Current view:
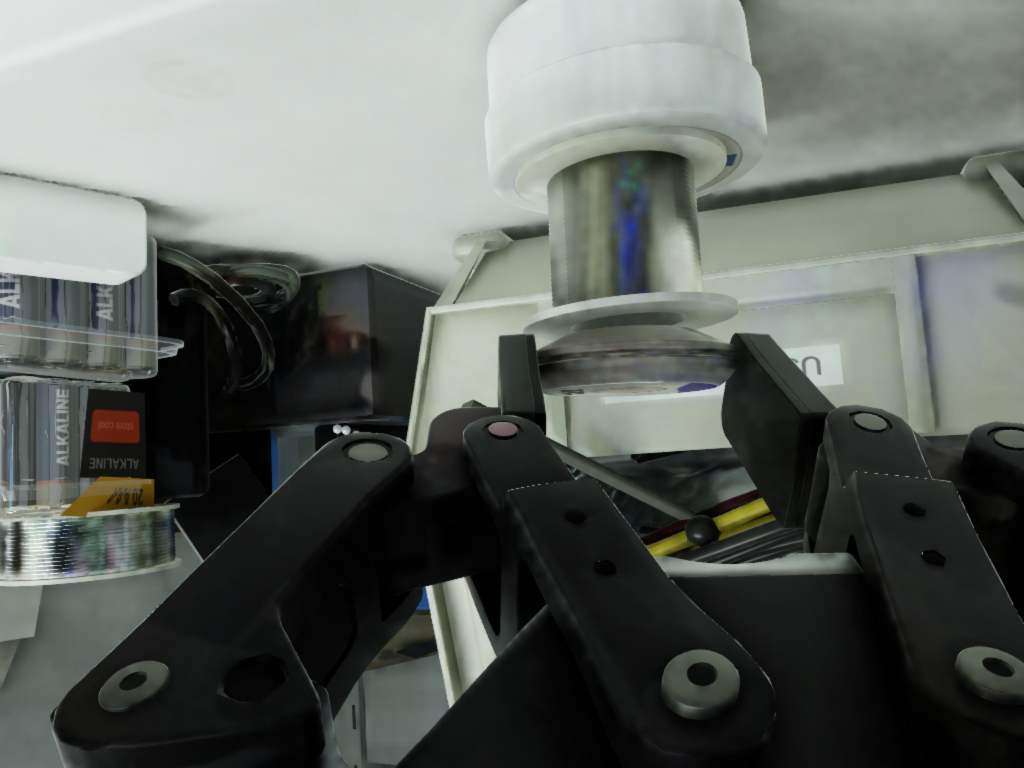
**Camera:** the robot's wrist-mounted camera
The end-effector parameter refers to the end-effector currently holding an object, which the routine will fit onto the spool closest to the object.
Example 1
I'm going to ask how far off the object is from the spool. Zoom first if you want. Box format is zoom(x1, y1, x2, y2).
zoom(430, 130, 810, 510)
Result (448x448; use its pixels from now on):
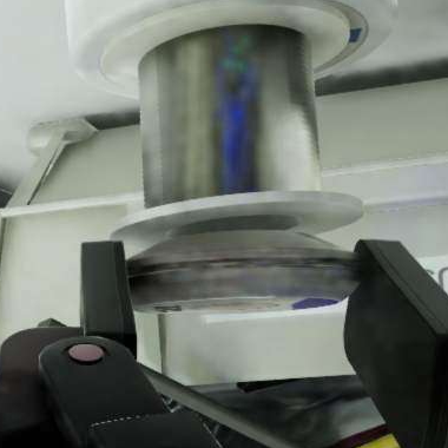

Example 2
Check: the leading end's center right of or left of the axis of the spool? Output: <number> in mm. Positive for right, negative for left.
0.1

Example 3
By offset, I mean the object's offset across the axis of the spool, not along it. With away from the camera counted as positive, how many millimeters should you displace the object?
-3.0 mm

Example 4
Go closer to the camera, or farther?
Closer.

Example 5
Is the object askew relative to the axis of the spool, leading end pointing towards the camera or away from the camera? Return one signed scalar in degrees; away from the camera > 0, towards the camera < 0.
-1

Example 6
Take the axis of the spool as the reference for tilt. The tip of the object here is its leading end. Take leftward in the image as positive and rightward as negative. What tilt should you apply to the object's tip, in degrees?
2°
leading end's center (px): [234, 242]
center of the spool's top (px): [232, 229]
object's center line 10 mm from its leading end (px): [236, 299]
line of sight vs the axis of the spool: 81°
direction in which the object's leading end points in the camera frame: [-0.03, -1.00, 0.09]
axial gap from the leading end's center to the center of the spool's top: 1.7 mm
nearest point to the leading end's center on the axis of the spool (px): [233, 239]
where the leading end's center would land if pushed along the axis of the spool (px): [233, 232]
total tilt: 2°
